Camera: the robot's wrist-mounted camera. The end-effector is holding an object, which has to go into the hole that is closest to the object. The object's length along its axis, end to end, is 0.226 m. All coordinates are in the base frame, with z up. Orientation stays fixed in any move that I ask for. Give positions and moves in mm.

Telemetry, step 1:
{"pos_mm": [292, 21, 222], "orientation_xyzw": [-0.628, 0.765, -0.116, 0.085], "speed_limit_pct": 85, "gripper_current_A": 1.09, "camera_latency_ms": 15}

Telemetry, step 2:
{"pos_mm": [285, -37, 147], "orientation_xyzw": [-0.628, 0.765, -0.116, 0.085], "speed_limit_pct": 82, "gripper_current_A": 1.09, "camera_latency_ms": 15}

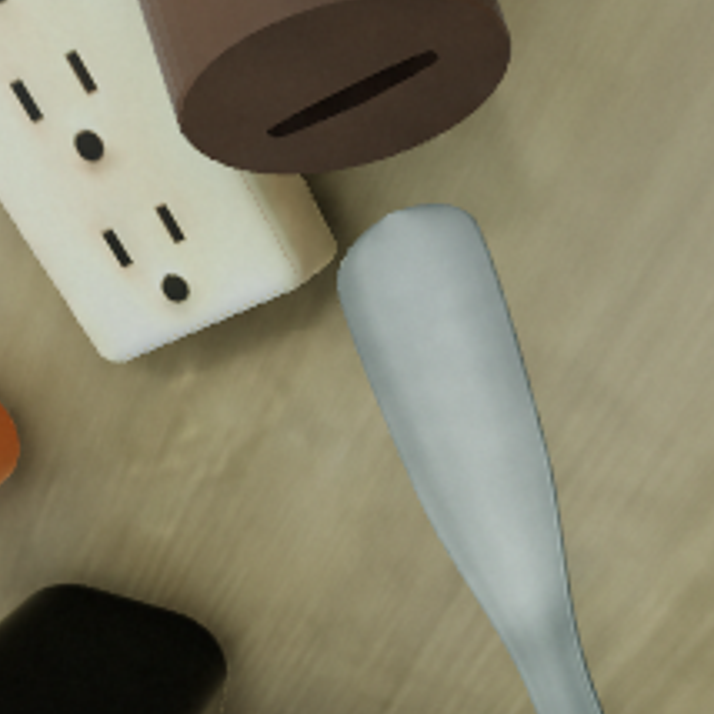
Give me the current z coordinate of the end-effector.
147 mm
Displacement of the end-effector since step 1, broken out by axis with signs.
[-7, -58, -75]
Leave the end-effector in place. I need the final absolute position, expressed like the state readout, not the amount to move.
[285, -37, 147]
